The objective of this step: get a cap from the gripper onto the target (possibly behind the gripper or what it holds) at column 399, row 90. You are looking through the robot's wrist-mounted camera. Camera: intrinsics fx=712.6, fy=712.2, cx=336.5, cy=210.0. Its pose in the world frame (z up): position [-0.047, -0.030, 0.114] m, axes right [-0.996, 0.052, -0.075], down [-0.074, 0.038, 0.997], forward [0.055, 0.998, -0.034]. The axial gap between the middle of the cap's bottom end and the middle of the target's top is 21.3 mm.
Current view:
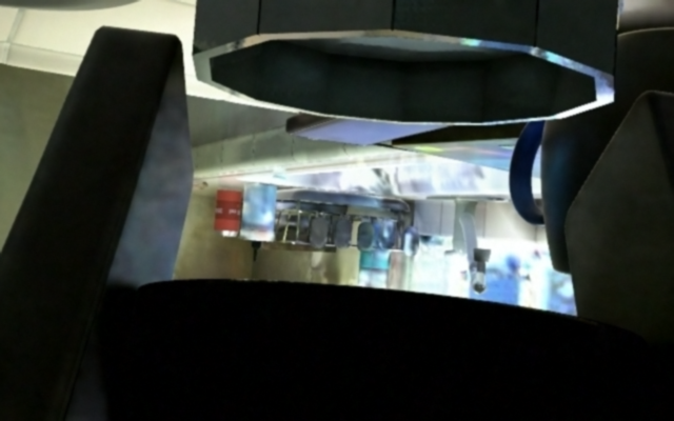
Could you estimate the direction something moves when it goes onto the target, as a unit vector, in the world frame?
[0.00, 0.00, -1.00]
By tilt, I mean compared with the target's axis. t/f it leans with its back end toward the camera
true
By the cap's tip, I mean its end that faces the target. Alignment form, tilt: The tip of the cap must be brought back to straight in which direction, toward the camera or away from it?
The tip must be brought back 12° toward the camera.
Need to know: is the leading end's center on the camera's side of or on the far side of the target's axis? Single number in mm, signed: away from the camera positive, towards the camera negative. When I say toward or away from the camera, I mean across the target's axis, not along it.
-0.5
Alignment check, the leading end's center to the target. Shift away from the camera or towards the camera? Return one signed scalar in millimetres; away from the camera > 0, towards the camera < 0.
0.5
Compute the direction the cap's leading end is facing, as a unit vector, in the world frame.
[-0.02, 0.21, -0.98]
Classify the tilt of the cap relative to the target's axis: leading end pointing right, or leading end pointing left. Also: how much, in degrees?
1° right
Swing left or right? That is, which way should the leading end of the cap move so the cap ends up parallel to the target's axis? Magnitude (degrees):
1° left
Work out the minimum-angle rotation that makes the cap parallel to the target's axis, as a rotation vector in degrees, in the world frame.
[-12, -1, 0]
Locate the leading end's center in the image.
(383, 321)
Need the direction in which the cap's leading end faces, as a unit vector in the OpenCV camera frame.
[0.11, -0.96, 0.24]
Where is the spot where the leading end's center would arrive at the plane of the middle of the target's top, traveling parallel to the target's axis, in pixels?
(400, 89)
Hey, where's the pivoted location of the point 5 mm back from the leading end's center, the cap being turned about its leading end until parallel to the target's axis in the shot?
(379, 377)
